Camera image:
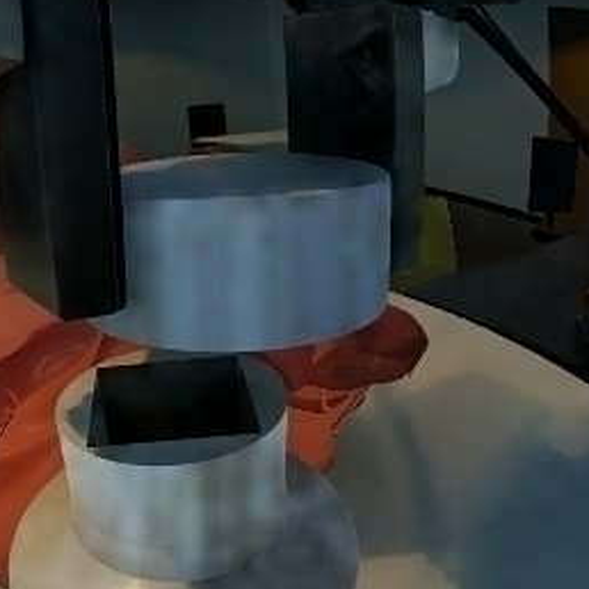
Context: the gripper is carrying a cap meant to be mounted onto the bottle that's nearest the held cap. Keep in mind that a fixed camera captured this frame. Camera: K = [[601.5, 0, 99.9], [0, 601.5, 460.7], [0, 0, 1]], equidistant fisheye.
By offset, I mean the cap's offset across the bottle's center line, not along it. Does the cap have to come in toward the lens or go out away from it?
in
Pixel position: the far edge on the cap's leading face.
[224, 249]
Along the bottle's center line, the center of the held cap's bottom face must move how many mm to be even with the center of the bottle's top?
13 mm
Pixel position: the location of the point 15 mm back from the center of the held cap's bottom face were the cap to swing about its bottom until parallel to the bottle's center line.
[226, 174]
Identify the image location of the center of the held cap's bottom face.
[234, 288]
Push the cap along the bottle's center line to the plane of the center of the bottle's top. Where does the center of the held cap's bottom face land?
[237, 375]
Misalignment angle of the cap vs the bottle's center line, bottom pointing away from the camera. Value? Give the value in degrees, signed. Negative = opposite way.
-1
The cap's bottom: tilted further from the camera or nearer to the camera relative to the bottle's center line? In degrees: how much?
Nearer, 1°
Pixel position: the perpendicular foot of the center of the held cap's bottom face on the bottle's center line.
[161, 306]
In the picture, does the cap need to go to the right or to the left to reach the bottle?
It needs to go to the left.
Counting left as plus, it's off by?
-9 mm
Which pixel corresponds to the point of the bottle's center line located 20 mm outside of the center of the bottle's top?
[155, 250]
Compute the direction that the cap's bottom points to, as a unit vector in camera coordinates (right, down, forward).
[0.14, 0.82, 0.56]
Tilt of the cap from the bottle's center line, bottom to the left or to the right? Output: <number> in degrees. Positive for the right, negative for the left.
0
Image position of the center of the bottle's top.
[170, 396]
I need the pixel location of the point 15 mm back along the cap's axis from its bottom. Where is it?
[225, 173]
